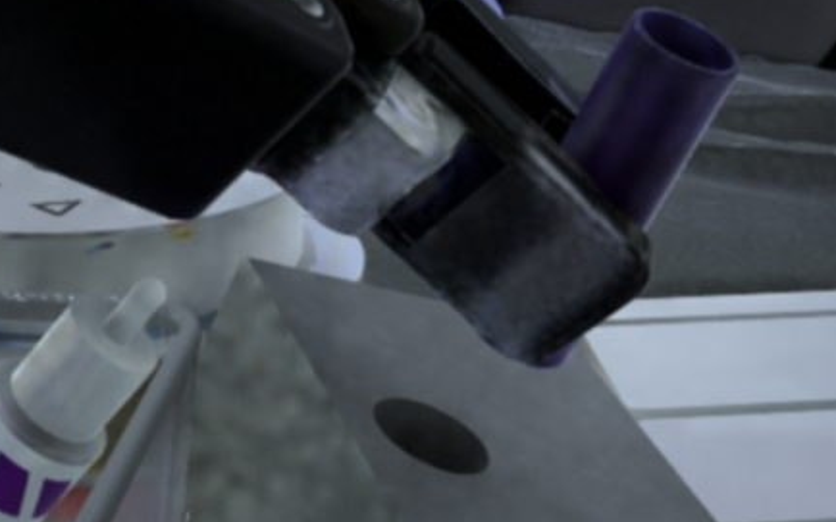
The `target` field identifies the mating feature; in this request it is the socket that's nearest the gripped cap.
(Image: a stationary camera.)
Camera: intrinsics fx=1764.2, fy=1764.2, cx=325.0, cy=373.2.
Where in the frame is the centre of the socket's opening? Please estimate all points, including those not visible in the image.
(431, 435)
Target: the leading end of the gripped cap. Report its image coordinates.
(519, 332)
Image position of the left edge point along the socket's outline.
(375, 405)
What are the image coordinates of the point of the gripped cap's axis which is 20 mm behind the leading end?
(589, 211)
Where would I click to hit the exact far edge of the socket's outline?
(444, 412)
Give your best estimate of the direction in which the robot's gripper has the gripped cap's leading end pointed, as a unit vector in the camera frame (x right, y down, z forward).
[-0.37, 0.73, 0.57]
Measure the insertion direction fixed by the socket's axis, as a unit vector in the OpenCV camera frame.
[-0.40, 0.82, 0.42]
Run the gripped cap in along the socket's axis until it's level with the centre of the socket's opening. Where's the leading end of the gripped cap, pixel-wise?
(459, 443)
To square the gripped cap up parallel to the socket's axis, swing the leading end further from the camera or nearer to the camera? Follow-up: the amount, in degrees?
10° nearer
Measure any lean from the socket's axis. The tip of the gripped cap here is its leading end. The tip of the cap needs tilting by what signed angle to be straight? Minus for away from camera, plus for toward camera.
+10°
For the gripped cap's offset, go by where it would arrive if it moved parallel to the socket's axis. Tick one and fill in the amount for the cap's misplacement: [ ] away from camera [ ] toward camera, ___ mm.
Away from camera, 1.9 mm
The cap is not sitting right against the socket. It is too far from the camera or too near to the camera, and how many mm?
Too far from the camera, by 1.9 mm.
